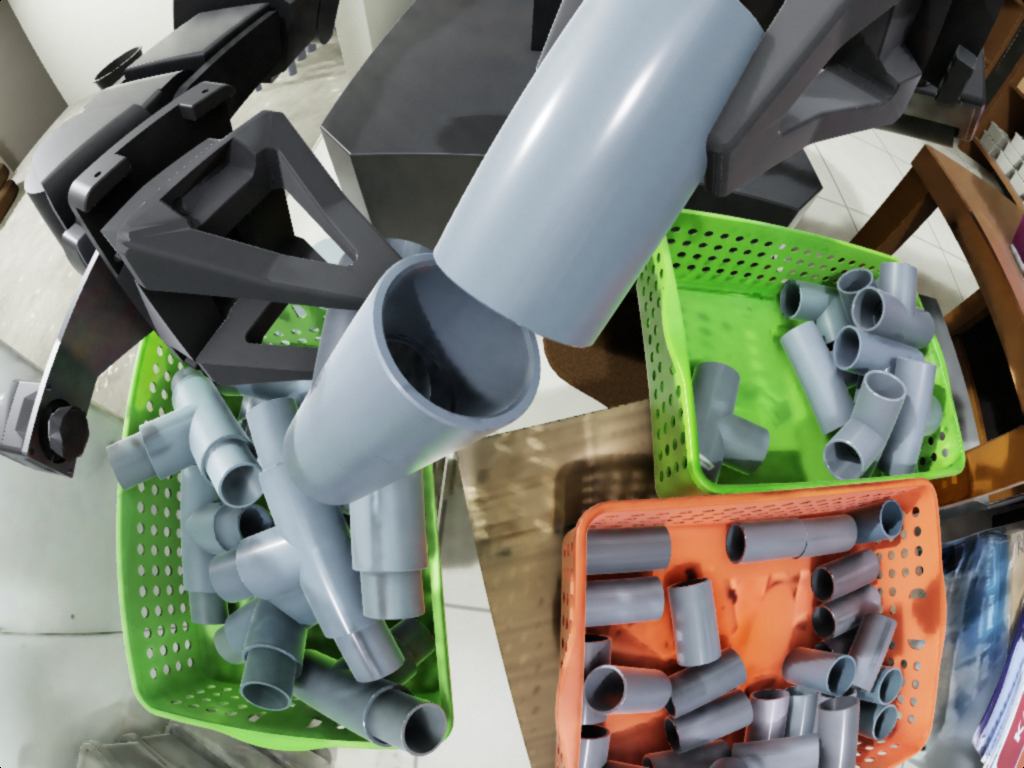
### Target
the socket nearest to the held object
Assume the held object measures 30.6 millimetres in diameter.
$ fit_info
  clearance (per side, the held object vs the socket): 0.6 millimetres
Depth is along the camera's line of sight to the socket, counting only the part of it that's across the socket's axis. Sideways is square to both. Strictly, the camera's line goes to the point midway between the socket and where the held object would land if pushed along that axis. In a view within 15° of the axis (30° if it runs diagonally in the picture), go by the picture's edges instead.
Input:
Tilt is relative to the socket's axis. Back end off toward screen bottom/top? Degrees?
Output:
Toward screen top, 19°

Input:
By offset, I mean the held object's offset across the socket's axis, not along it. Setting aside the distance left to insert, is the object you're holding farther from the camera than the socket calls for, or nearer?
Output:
Farther

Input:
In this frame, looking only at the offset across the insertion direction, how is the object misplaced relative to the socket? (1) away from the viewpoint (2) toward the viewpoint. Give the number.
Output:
1

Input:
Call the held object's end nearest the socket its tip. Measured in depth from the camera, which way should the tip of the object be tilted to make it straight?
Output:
Away from the camera

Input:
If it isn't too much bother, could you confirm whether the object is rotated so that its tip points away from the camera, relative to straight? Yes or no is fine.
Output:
No

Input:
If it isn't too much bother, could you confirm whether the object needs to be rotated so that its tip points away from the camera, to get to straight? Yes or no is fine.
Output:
Yes
